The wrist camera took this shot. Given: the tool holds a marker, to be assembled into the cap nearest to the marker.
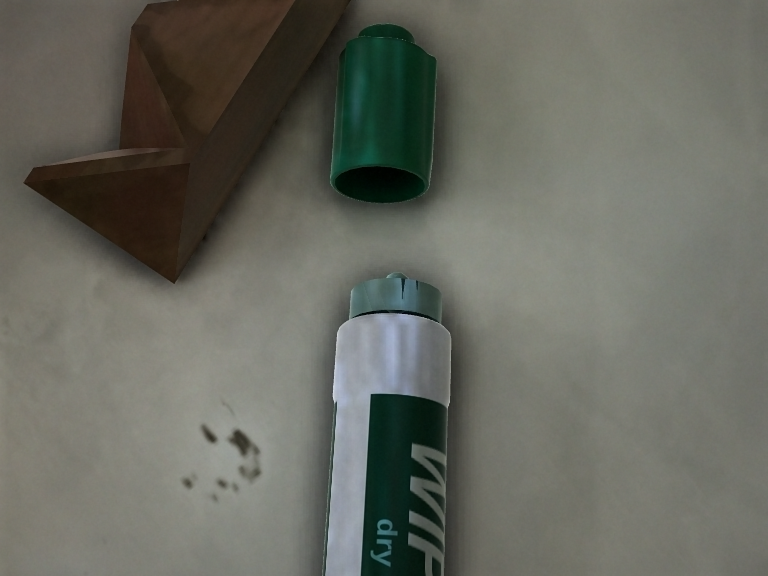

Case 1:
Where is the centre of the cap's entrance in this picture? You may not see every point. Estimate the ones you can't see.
(379, 185)

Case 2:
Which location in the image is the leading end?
(397, 273)

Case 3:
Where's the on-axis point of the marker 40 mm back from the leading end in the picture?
(385, 537)

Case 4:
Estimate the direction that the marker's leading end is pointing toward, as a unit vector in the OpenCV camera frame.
[0.05, -0.93, 0.37]

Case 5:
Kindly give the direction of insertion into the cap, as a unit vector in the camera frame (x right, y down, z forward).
[0.04, -0.96, 0.29]

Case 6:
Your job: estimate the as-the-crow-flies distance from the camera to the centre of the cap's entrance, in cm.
15.2 cm

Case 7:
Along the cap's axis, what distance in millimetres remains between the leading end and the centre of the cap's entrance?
16.0 mm

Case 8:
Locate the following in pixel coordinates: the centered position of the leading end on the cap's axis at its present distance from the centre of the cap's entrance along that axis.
(376, 278)

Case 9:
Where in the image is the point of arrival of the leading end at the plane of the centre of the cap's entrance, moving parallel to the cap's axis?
(400, 178)

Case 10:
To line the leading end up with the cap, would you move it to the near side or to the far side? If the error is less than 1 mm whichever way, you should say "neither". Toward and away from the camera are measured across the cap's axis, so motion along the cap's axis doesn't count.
far side

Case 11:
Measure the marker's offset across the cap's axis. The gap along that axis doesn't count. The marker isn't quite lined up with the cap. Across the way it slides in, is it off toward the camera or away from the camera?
toward

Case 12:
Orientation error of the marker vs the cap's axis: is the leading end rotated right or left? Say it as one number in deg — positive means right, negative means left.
1

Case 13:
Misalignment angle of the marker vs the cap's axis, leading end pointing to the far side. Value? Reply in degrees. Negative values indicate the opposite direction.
5
